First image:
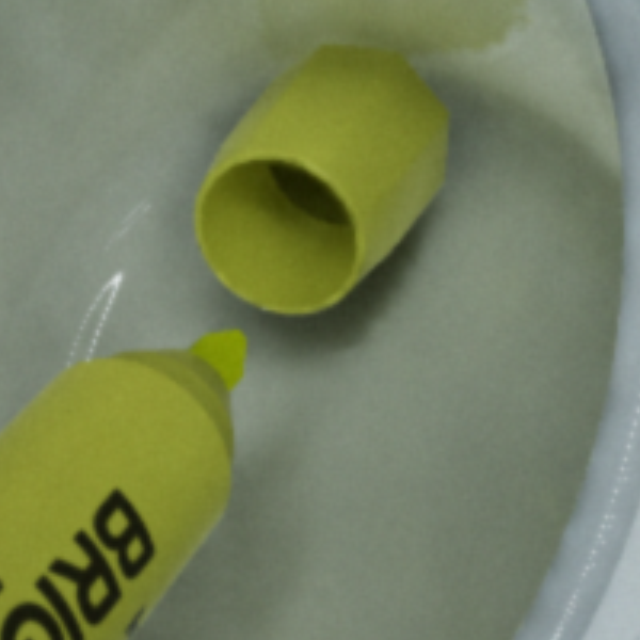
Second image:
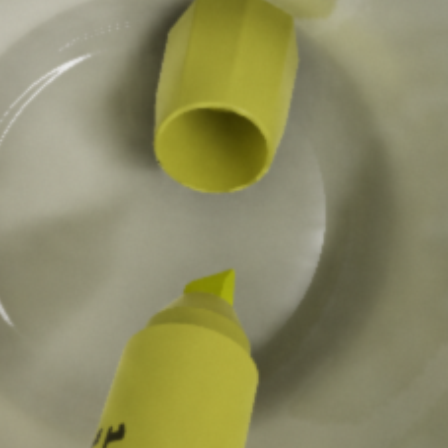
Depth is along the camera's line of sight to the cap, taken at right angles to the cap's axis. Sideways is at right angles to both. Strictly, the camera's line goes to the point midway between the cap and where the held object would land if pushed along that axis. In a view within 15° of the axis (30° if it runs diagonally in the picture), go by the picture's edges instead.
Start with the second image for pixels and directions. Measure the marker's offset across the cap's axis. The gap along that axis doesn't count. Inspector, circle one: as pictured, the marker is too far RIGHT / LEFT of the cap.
Right
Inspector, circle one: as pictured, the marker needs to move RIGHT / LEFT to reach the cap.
Left
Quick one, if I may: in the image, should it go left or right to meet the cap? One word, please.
left
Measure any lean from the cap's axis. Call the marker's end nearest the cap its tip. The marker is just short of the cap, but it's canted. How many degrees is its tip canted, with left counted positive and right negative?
-3.4°
